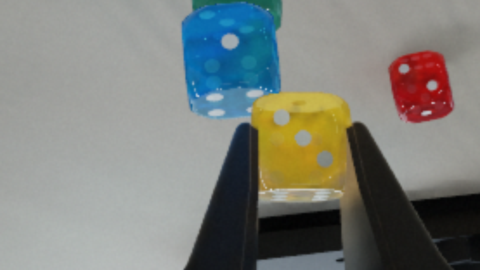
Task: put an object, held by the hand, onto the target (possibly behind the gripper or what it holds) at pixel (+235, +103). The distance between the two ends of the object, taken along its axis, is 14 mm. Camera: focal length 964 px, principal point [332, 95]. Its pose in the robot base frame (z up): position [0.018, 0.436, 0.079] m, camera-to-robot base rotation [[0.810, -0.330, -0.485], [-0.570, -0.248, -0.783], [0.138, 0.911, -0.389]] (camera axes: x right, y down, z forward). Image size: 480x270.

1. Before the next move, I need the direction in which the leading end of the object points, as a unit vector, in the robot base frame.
[0.17, 0.05, -0.98]
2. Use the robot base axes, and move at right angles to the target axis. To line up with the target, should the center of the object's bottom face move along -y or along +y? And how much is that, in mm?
+y, 3.0 mm
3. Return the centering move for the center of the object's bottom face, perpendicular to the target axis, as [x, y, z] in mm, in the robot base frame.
[-9.4, 3.0, 0.0]
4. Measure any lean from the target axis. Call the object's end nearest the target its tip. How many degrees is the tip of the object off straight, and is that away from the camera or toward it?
8°, toward the camera
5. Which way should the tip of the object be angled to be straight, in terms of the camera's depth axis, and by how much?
Away from the camera, 8°
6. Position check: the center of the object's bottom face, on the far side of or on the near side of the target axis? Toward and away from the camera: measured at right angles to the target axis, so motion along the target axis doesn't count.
Near side
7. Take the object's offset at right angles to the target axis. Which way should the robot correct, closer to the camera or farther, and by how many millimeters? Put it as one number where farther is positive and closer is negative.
+3.1 mm
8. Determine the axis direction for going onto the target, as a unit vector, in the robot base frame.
[0.00, 0.00, -1.00]
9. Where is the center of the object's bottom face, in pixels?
[299, 102]
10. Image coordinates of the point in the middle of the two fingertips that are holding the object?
[294, 136]
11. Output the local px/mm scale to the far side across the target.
2.6
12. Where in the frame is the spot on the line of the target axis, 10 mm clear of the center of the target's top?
[242, 165]
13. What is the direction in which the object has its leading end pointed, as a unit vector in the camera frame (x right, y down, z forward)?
[-0.02, -0.97, 0.26]
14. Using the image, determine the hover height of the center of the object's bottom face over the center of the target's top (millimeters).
2.3 mm
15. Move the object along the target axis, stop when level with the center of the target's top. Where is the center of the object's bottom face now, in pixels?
[297, 88]
